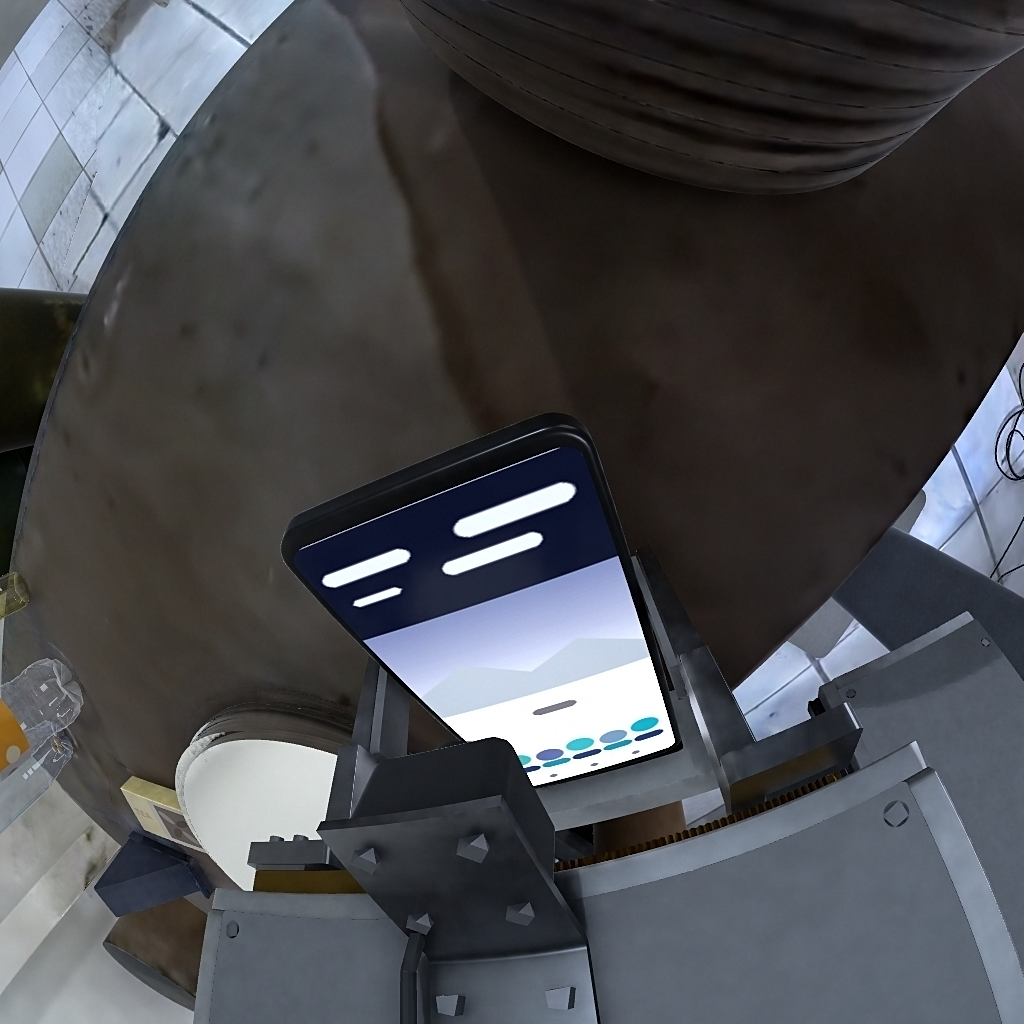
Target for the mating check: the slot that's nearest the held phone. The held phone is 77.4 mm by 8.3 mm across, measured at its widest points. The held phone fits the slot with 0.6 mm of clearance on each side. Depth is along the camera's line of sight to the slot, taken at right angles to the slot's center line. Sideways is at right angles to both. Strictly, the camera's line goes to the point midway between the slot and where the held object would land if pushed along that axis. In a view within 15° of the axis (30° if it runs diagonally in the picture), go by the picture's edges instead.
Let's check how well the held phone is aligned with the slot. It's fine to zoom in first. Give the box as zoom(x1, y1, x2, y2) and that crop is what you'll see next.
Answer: zoom(290, 350, 850, 910)
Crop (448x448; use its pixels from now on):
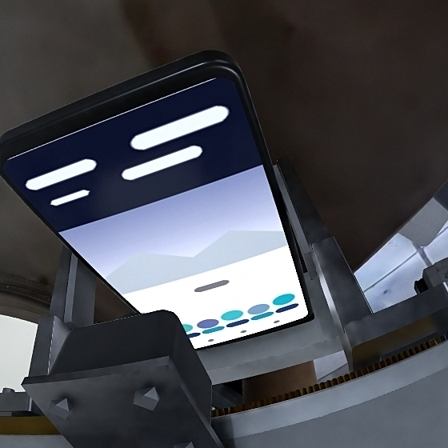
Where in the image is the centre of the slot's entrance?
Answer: x=246, y=331
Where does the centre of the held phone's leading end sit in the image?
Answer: x=246, y=332
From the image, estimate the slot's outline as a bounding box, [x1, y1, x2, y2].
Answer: [182, 308, 314, 351]
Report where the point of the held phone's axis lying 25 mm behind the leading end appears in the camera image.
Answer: x=235, y=316
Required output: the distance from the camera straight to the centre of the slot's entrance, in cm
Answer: 24.3 cm
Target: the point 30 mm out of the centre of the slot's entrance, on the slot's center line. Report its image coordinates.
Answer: x=232, y=309
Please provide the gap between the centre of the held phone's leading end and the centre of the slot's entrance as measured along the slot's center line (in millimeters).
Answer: 3
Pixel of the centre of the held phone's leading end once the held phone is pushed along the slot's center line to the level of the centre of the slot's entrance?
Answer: x=247, y=333
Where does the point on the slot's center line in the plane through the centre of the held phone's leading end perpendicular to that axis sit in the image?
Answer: x=245, y=330
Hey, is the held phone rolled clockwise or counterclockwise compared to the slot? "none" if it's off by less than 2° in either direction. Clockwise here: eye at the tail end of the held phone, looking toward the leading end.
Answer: none
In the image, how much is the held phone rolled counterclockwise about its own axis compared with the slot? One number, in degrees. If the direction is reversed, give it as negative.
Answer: 2
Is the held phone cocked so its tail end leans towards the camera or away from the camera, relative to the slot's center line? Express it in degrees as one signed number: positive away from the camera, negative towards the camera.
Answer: -3
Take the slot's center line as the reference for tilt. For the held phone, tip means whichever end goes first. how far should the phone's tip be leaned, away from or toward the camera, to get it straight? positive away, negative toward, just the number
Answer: -3°
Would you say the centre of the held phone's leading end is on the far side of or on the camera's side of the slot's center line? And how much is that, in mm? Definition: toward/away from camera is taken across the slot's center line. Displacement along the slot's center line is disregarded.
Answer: 2 mm to the camera's side
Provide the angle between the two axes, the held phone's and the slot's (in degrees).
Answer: 4
